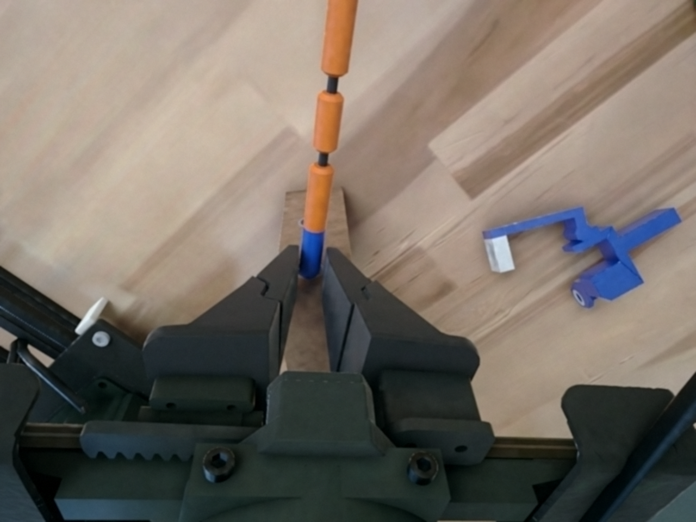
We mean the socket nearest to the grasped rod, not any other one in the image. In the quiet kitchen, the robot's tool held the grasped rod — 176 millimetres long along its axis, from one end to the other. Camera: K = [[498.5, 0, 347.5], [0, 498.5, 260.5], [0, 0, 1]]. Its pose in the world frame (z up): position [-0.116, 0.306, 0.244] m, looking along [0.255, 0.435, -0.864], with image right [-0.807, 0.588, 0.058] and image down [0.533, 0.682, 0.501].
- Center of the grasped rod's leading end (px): (308, 277)
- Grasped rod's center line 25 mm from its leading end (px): (315, 223)
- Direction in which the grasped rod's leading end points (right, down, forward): [-0.14, 0.78, 0.61]
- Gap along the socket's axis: 1.2 mm
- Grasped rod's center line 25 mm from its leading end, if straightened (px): (299, 218)
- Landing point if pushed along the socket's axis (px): (308, 279)
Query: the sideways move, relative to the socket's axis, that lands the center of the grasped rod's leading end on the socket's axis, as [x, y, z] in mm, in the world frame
[-0.4, 0.2, -7.0]
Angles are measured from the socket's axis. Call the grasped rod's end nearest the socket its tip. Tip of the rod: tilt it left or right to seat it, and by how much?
Right by 12°
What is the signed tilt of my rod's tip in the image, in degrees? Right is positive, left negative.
-12°
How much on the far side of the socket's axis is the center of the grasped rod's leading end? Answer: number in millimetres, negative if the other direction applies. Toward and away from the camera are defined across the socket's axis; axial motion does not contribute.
-6.9
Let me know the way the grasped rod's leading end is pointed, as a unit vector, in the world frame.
[0.69, 0.71, -0.14]
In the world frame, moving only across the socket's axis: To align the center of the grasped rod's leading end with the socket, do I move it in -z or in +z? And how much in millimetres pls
-z, 7.0 mm
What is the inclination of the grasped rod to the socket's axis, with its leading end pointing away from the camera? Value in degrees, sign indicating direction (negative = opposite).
9
